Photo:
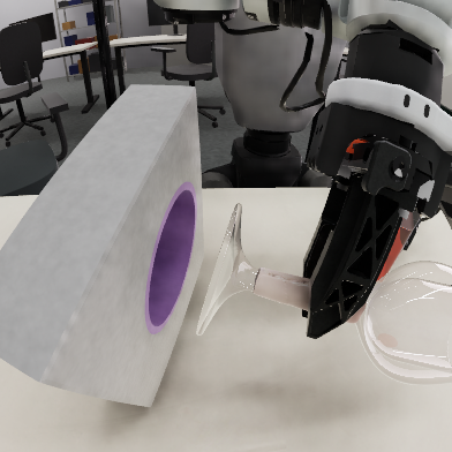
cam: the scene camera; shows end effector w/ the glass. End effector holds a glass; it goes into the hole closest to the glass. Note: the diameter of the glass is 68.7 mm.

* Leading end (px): (218, 269)
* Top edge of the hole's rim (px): (191, 192)
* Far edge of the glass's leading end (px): (221, 269)
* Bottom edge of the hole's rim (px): (159, 325)
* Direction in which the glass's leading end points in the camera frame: [-0.92, -0.26, 0.31]
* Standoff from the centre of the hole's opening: 23 mm
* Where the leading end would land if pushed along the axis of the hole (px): (175, 259)

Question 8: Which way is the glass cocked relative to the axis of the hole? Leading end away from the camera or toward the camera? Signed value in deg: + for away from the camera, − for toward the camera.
-2

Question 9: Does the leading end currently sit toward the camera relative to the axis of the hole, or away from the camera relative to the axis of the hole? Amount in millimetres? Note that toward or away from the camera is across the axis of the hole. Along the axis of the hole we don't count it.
Hard to tell from this view: probably between 2 mm toward and 10 mm away. A closer look or another angle would help.

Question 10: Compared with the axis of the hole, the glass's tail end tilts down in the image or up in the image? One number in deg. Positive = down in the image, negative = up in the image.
+4

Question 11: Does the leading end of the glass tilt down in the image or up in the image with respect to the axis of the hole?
Up
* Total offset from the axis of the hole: 0 mm
